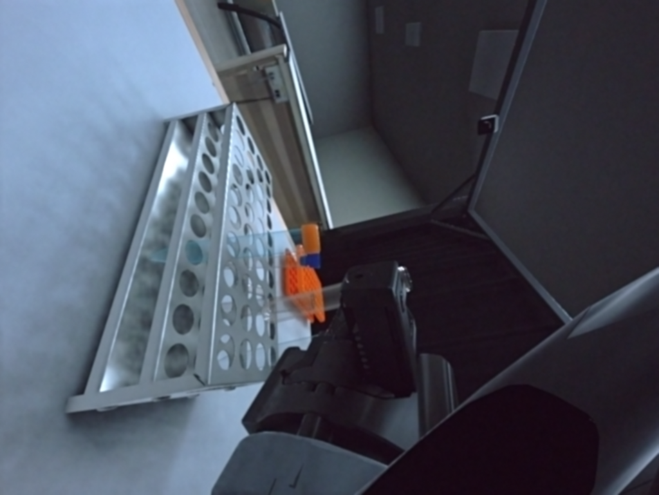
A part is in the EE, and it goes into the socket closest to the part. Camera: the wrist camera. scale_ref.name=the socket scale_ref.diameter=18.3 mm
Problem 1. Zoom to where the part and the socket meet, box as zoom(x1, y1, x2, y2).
zoom(210, 240, 360, 390)
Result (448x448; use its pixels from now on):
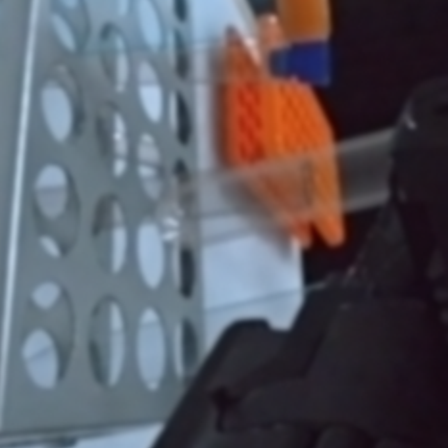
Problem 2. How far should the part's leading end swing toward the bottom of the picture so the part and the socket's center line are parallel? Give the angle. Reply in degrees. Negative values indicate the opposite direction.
-3
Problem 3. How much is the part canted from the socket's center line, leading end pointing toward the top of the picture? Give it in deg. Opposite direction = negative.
-3
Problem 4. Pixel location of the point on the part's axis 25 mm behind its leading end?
[261, 197]
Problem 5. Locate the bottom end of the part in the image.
[159, 222]
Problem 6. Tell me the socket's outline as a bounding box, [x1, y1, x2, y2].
[91, 193, 128, 274]
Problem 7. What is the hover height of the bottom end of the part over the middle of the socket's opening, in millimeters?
12 mm
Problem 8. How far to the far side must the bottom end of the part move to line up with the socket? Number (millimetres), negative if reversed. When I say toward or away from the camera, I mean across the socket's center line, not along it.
2
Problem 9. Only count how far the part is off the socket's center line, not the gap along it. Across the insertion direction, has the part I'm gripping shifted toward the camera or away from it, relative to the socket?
It has shifted toward the camera.
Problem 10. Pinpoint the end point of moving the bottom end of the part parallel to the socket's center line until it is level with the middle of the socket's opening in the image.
[107, 232]
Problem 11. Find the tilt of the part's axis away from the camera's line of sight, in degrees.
63°
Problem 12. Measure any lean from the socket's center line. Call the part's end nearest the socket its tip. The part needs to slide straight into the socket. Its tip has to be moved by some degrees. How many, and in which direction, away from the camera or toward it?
4 degrees, toward the camera.
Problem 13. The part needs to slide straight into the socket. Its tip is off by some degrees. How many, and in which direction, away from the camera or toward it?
4 degrees, away from the camera.
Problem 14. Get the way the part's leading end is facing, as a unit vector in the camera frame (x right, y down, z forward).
[-0.96, 0.27, 0.13]
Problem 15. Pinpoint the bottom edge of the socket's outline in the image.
[115, 274]
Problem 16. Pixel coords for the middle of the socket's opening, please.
[111, 233]
